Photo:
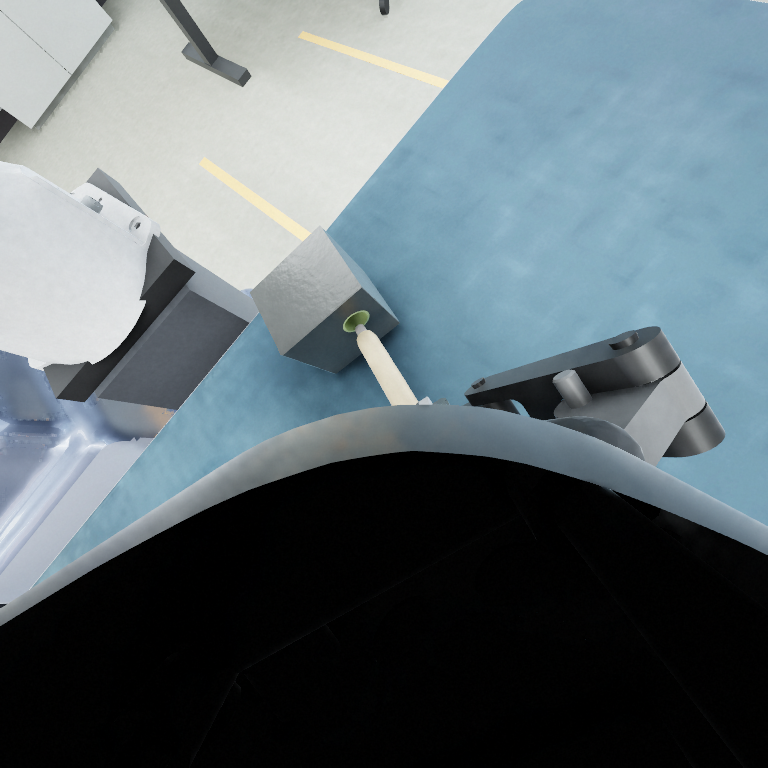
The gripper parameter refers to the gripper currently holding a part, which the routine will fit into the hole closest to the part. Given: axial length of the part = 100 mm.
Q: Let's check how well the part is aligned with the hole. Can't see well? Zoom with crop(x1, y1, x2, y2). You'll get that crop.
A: crop(340, 300, 440, 400)
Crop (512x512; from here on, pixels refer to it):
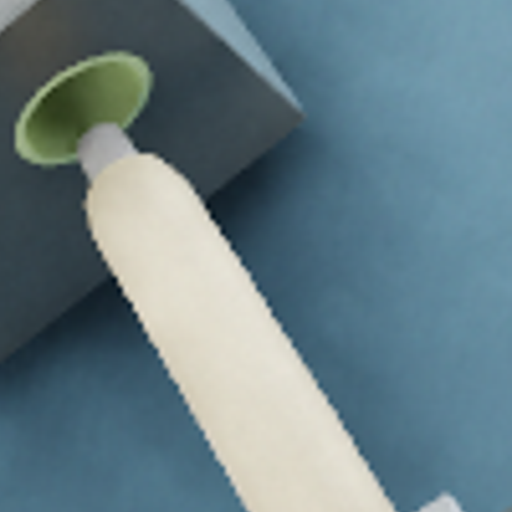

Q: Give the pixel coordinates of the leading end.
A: (96, 137)

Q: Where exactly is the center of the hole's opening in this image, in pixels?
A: (84, 111)

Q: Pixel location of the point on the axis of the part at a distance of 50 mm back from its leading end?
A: (300, 478)

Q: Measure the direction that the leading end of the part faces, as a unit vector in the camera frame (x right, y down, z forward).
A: [-0.46, -0.78, 0.43]

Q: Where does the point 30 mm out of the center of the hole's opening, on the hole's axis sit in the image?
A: (211, 310)

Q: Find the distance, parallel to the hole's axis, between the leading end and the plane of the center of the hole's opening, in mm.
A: 2.7 mm

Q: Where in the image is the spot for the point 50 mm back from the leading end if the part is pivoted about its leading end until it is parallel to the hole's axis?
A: (316, 484)

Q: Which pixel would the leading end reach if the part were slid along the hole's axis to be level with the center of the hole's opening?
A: (85, 120)

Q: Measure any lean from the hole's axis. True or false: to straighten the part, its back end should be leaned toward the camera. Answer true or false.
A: false

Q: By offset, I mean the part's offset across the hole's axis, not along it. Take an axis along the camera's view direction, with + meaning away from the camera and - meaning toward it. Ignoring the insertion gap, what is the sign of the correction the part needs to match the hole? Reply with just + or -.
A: -

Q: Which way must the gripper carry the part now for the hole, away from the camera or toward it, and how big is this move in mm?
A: Toward the camera, 1.9 mm.
